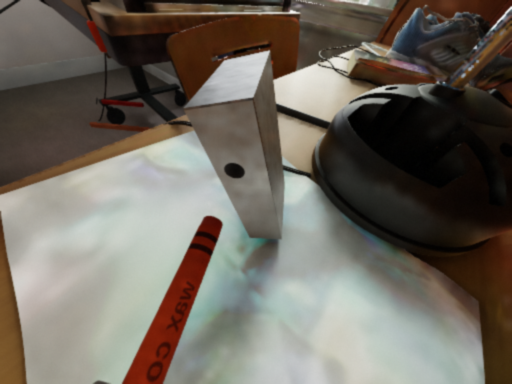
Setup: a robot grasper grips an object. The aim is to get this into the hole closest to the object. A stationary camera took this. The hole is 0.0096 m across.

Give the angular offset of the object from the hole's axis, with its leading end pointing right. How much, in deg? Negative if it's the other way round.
+4.2
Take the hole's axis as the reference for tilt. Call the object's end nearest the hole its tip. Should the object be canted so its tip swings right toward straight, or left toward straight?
Left
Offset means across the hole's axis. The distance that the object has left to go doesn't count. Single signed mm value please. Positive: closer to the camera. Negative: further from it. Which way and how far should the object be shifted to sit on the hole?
3
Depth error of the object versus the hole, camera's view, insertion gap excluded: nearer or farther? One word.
farther
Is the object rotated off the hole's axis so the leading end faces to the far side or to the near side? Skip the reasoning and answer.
far side
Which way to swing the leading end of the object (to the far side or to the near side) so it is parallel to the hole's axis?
near side
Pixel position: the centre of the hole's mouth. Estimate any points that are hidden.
(234, 171)
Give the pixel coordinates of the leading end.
(213, 221)
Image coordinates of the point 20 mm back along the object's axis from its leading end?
(189, 276)
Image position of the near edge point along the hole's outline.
(236, 163)
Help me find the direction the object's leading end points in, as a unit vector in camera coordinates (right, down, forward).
[0.20, -0.72, 0.67]
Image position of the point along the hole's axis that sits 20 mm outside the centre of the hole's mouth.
(222, 207)
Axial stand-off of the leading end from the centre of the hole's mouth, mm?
25 mm
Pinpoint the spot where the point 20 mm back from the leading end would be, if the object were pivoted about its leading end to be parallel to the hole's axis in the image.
(194, 278)
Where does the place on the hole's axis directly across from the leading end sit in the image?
(219, 218)
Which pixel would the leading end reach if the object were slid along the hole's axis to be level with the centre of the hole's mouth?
(229, 174)
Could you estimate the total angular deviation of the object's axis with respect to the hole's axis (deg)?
5.1
